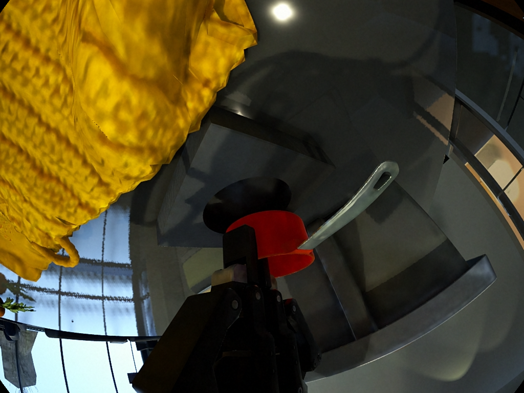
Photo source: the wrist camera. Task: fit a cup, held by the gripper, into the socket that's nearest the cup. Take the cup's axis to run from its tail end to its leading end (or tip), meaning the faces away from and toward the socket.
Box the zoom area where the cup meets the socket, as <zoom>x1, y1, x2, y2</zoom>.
<zoom>160, 130, 340, 310</zoom>
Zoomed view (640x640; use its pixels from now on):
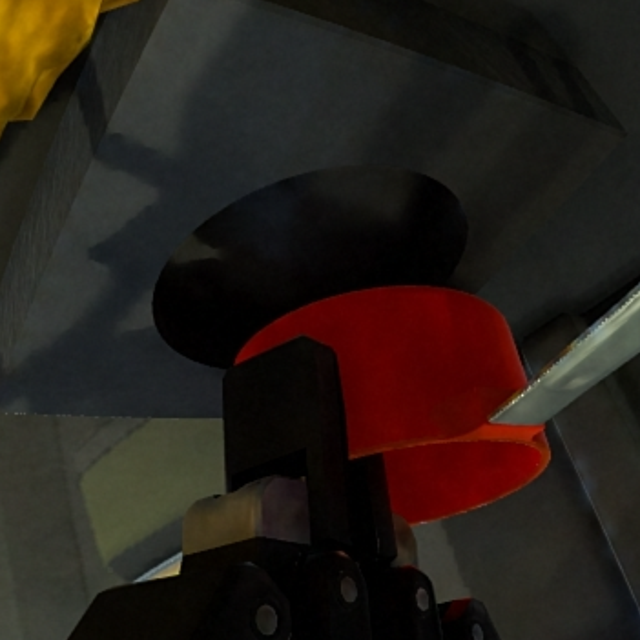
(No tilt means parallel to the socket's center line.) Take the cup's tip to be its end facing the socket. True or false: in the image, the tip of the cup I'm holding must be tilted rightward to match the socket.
False
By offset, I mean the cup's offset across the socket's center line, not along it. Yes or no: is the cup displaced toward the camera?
No
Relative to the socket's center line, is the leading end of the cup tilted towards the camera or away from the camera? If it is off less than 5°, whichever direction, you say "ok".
ok
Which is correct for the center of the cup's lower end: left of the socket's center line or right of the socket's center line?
Right
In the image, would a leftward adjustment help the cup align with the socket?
Yes
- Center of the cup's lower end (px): (369, 352)
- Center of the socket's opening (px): (315, 282)
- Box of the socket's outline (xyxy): [152, 165, 466, 370]
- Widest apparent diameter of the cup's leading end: 273 px
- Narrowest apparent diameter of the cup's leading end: 117 px
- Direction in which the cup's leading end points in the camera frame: [-0.16, -0.81, 0.56]
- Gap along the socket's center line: 7.1 mm
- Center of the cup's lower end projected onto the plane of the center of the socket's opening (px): (359, 326)
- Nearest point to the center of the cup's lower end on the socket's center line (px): (326, 311)
